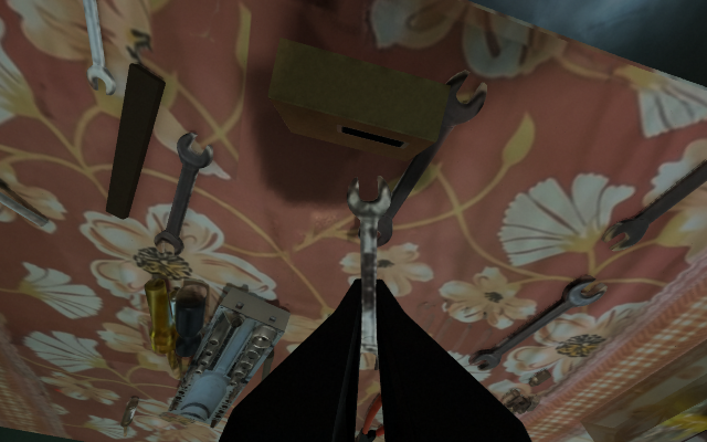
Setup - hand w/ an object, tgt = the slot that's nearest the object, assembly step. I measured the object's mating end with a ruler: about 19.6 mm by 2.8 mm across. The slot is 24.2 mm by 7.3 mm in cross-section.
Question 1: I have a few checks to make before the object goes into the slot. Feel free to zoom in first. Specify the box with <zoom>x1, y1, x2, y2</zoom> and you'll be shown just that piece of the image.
<zoom>200, 80, 500, 380</zoom>
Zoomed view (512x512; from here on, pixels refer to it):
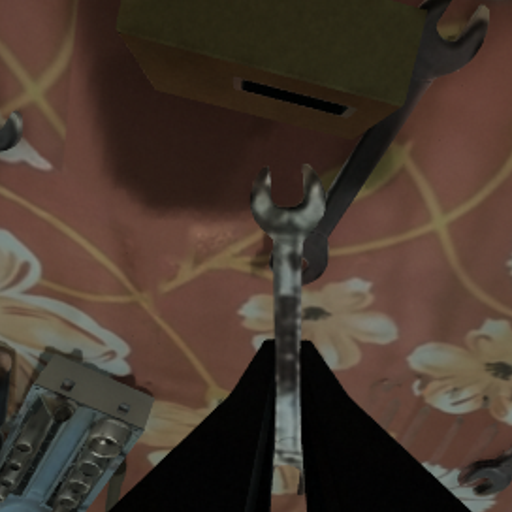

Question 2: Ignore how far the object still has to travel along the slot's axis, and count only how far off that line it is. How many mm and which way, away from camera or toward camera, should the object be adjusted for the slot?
10.6 mm toward the camera.

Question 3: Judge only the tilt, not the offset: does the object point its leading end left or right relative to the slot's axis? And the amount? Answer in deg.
13.2 degrees left

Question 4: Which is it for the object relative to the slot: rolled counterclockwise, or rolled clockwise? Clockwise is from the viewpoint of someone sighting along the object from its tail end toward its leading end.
Counterclockwise

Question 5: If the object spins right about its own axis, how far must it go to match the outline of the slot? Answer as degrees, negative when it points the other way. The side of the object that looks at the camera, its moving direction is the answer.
6.6

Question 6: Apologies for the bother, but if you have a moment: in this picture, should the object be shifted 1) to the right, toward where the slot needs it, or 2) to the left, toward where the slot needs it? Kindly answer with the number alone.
2

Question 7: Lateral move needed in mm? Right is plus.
-2.1 mm

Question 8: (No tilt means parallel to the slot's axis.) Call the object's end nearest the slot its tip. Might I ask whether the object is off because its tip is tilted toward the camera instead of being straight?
Yes

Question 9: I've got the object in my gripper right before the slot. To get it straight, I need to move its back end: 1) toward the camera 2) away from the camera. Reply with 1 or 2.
1
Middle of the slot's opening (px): (293, 98)
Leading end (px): (287, 163)
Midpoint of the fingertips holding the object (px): (287, 355)
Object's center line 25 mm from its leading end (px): (286, 258)
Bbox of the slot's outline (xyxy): [241, 79, 349, 115]
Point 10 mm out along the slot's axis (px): (283, 141)
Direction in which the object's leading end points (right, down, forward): [-0.01, -0.97, -0.23]
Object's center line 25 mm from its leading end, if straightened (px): (264, 259)
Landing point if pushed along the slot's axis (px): (299, 113)
